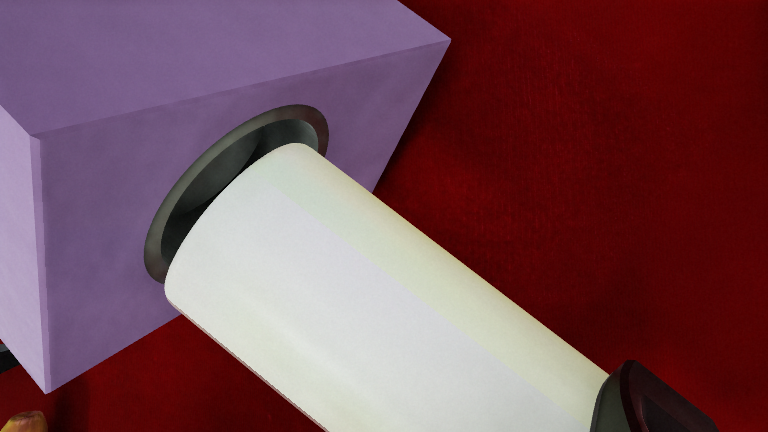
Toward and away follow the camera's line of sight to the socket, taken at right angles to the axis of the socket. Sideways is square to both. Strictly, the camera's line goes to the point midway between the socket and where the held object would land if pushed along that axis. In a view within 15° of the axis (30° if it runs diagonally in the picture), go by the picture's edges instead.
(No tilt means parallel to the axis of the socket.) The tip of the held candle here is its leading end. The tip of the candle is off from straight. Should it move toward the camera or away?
away

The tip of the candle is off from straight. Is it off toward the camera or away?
toward

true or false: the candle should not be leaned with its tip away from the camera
false

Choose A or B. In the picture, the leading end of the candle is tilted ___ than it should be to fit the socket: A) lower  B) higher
A

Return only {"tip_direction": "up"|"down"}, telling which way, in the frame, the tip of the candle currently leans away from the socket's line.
{"tip_direction": "down"}

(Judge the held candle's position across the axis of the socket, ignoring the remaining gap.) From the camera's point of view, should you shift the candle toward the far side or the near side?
The far side

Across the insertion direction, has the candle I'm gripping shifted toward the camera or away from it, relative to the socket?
It has shifted toward the camera.

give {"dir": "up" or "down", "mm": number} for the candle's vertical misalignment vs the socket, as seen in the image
{"dir": "down", "mm": 5.1}

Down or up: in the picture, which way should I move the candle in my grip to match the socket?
up
